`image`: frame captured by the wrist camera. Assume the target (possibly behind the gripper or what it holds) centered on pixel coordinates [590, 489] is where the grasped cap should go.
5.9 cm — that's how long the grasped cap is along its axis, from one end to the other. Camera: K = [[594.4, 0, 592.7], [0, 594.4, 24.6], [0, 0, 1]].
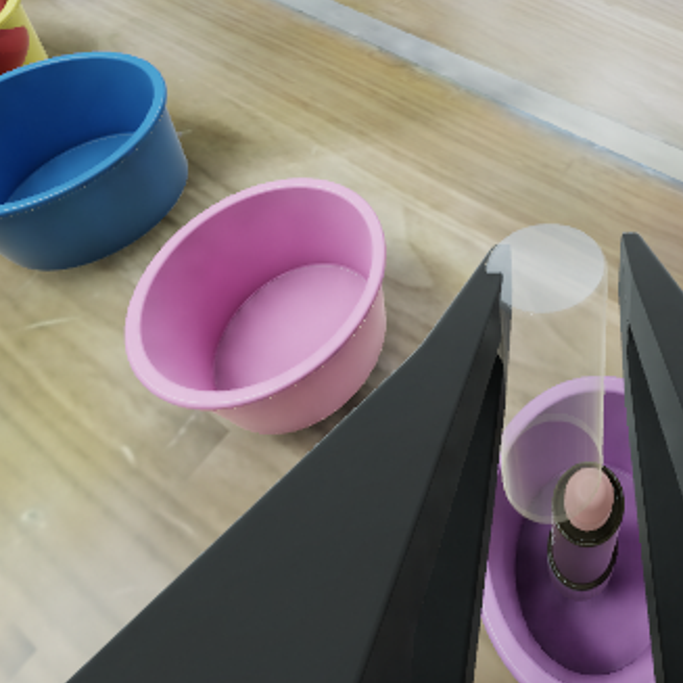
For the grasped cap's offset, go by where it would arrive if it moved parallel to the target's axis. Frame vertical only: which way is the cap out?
Toward the top

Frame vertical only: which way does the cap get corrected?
Toward the bottom

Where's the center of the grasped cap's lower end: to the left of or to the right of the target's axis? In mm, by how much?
Left, 8.0 mm

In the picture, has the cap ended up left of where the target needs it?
Yes

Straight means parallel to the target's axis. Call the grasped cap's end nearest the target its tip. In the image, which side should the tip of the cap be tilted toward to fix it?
Left

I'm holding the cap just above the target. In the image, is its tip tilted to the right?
Yes

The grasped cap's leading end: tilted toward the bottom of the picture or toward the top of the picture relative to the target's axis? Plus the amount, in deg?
Down, 13°
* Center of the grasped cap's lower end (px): [552, 468]
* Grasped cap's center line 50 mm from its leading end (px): [551, 302]
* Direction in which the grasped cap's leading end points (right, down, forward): [-0.03, 0.89, 0.45]
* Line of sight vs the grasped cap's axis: 27°
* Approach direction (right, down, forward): [-0.05, 0.77, 0.63]

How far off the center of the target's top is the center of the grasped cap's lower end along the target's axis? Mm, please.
Hard to tell when looking along the axis: about 0 to 16 mm. A side view would settle it.
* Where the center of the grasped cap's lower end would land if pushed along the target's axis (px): [552, 478]
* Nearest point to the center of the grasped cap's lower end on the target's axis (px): [591, 480]
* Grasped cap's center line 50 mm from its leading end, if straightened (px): [556, 369]
